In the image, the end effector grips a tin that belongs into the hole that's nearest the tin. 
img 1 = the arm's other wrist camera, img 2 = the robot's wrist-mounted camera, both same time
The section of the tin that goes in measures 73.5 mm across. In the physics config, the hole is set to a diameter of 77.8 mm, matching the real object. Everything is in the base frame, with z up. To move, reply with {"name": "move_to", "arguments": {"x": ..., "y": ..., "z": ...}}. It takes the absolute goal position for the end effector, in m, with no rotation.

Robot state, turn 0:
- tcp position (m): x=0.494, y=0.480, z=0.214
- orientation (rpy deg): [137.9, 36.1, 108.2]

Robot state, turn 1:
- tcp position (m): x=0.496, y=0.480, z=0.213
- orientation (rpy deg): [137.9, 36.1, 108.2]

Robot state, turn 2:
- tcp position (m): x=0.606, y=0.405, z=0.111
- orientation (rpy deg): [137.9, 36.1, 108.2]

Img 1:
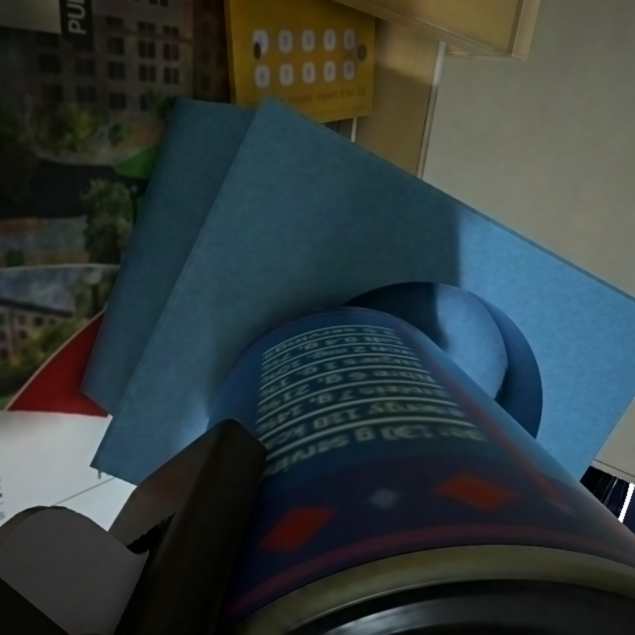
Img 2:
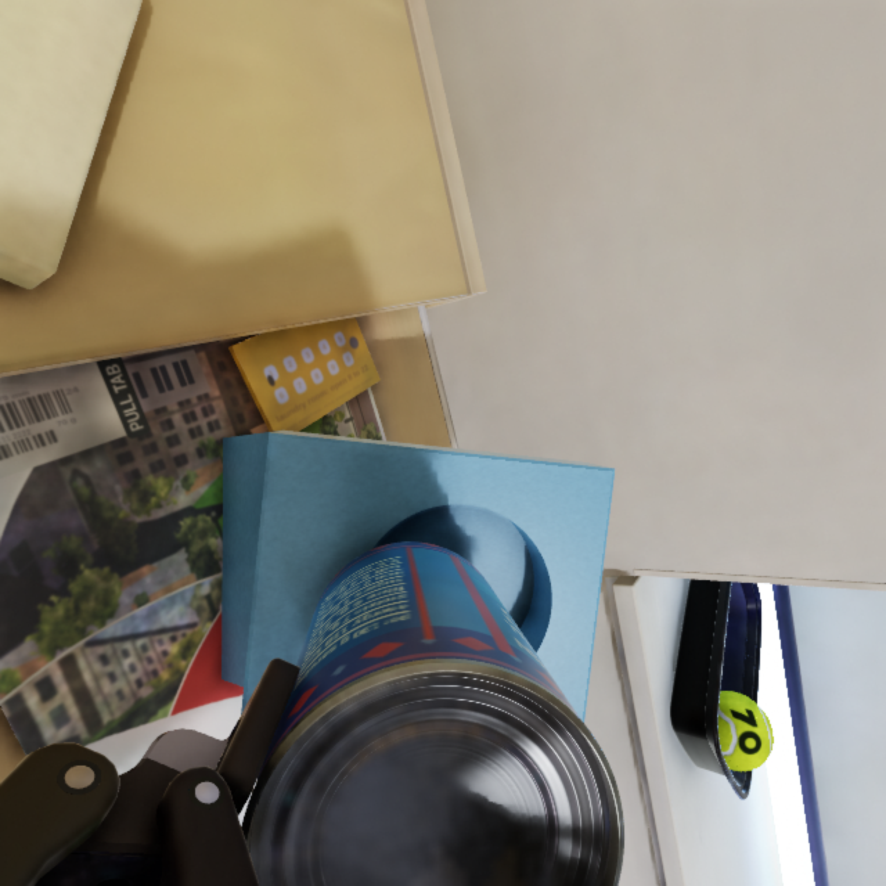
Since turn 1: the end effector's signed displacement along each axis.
x=0.110, y=-0.075, z=-0.102
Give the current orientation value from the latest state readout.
[137.9, 36.1, 108.2]
